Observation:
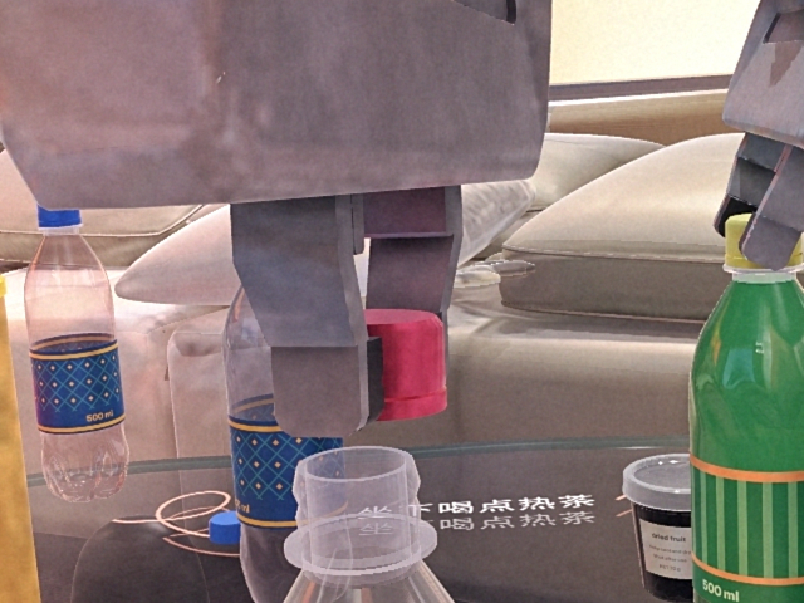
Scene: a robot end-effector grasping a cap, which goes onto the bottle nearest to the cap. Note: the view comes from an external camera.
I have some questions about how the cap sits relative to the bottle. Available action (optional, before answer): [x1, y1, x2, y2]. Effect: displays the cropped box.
[230, 280, 480, 530]
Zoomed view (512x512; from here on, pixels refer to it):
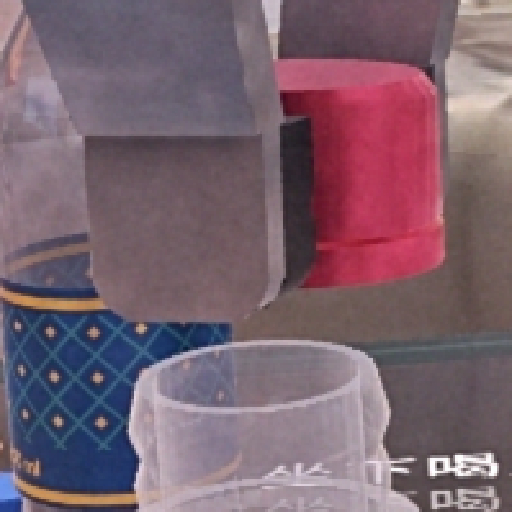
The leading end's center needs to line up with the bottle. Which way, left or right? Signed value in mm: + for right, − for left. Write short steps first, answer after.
Leading end at [294, 259], bottle at [256, 374]
Gap along the axis ≈ 11.8 mm
Pushed straight on, it lands at [301, 368]
Its miss has a component of 46.2 px right
Scale that way ≈ 9.59 px/mm
Offset = 46.2 / 9.59 = 4.8 mm
=> -4.8
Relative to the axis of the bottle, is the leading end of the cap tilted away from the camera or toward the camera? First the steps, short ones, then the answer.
Leading end at [294, 259]
10 mm back along its center line: [292, 163]
If it were straight, that would be at [288, 165]
The difference has a component of 1.4 px away from the camera
At about 2.13 px/mm, that's 1.4 / 2.13 = 0.7 mm
Its rear end leans asin(0.7 / 10) = 4° that way, so its leading end points toward the camera
=> Toward
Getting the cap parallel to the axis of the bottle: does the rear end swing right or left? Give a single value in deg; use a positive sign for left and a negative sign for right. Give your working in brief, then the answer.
Leading end at [294, 259]
10 mm back along its center line: [292, 163]
If it were straight, that would be at [288, 165]
The difference has a component of 4.5 px right
At about 9.69 px/mm, that's 4.5 / 9.69 = 0.5 mm
Its rear end leans asin(0.5 / 10) = 3° that way, so its leading end points left
=> +3
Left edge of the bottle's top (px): [132, 383]
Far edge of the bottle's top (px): [254, 339]
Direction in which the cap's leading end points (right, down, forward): [0.02, 0.99, 0.11]
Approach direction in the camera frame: [0.06, 0.98, 0.18]
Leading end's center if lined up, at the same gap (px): [248, 264]
